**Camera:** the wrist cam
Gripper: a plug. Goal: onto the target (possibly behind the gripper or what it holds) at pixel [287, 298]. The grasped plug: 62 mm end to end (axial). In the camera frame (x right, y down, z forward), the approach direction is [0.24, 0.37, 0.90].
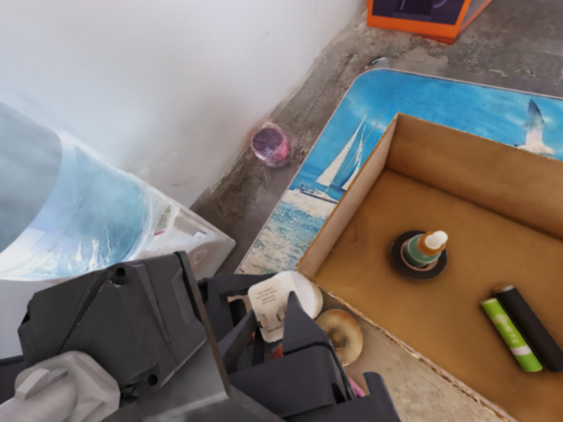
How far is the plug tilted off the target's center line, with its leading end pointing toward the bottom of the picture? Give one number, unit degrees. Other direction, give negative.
-10
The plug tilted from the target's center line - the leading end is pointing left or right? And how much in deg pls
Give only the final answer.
left, 2°
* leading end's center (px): (284, 297)
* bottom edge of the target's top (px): (287, 328)
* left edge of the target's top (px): (262, 298)
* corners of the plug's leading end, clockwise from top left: (263, 281), (289, 271), (306, 315), (279, 325)
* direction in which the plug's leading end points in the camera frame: [0.20, 0.19, 0.96]
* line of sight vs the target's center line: 12°
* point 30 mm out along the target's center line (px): (279, 297)
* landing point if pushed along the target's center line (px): (287, 298)
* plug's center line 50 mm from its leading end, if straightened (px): (268, 295)
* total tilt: 11°
